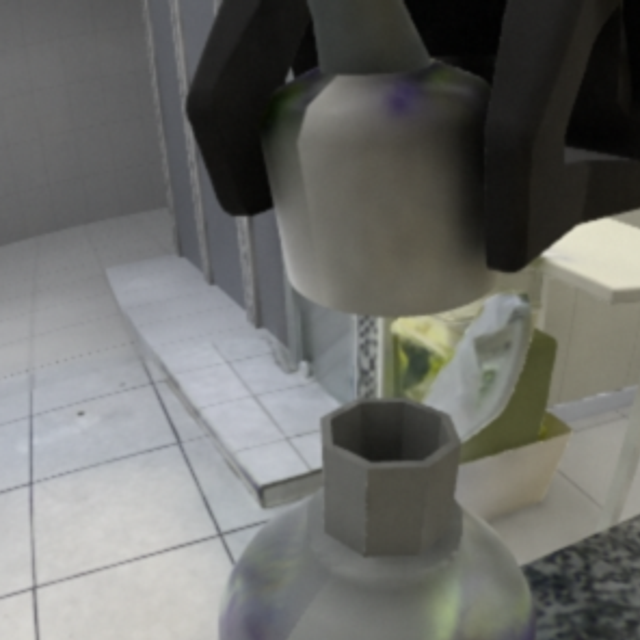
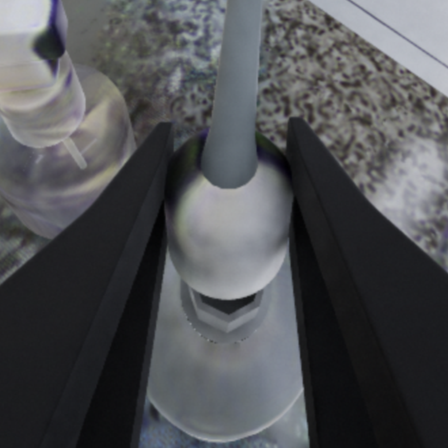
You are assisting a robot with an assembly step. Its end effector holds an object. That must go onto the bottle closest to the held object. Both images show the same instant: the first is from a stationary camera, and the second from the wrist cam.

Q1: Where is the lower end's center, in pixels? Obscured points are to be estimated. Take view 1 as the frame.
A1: (394, 258)

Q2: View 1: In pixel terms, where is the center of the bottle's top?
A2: (389, 429)

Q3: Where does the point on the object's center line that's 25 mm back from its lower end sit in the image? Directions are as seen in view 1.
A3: (374, 44)

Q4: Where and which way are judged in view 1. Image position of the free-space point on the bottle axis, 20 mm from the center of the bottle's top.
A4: (392, 288)

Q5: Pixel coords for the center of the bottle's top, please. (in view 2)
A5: (227, 270)

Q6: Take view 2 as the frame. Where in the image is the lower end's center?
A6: (227, 232)

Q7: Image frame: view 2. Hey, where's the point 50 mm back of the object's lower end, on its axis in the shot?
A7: (232, 55)

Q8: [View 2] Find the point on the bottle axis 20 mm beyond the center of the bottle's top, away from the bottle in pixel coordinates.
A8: (230, 247)

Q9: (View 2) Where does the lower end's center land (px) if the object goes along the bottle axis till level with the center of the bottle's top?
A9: (224, 262)

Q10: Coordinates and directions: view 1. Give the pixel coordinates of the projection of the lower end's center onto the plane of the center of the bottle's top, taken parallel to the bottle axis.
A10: (390, 436)

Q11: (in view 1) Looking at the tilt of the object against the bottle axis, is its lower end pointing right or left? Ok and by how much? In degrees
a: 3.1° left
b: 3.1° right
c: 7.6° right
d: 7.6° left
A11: b

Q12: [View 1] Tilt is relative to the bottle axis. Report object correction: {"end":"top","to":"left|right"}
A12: {"end":"top","to":"right"}

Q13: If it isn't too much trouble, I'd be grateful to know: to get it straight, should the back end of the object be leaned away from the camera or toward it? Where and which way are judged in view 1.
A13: Away

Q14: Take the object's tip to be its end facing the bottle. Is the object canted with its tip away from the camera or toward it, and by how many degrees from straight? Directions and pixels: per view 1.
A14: Tip away from the camera, 14.0°

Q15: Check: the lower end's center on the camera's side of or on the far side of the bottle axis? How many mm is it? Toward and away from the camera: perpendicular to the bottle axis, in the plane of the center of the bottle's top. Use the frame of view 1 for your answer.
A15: camera's side, 1.8 mm

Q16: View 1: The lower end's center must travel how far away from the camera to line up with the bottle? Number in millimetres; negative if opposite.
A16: 1.8

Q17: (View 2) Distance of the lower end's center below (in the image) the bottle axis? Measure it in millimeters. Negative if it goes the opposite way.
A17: -1.7

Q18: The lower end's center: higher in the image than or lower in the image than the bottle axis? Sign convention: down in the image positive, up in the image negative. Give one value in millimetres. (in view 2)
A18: -1.7
